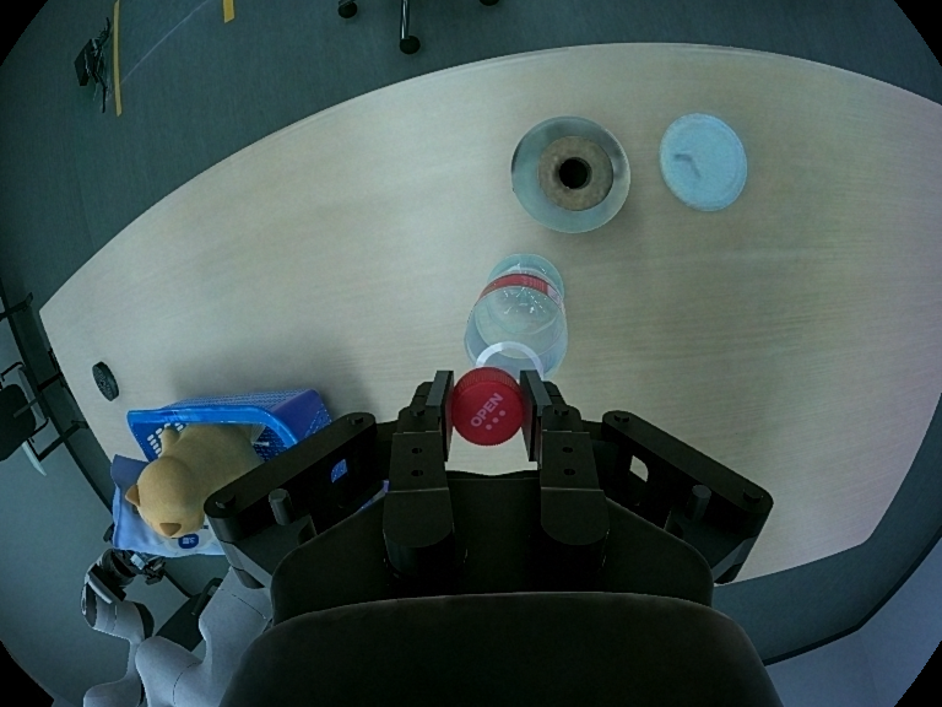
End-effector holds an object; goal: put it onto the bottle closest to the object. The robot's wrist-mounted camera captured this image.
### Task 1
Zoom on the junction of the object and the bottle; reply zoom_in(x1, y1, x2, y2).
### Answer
zoom_in(400, 280, 580, 460)
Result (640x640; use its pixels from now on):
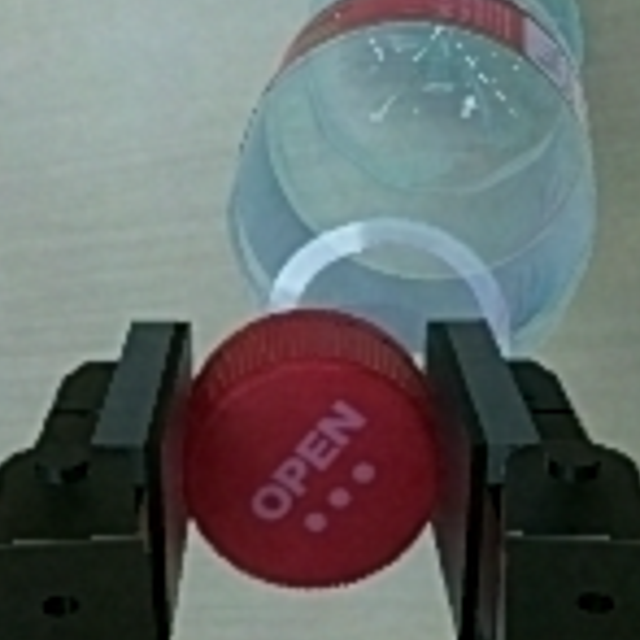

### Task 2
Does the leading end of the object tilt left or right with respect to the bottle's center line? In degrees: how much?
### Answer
left, 7°

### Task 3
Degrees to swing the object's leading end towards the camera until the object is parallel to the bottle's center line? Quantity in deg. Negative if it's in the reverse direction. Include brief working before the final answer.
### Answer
Leading end at (309, 425)
10 mm back along its center line: (311, 462)
If it were straight, that would be at (296, 474)
The difference has a component of 14.0 px towards the camera
At about 7.33 px/mm, that's 14.0 / 7.33 = 1.9 mm
Its back end leans asin(1.9 / 10) = 11° that way, so its leading end points away from the camera
Answer: +11

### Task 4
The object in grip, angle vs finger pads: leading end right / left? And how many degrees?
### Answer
0°

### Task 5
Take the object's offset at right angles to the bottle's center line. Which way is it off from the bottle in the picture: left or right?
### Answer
Left

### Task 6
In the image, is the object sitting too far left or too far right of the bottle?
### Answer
Left
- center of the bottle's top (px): (387, 333)
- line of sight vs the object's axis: 24°
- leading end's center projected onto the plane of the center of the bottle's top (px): (335, 330)
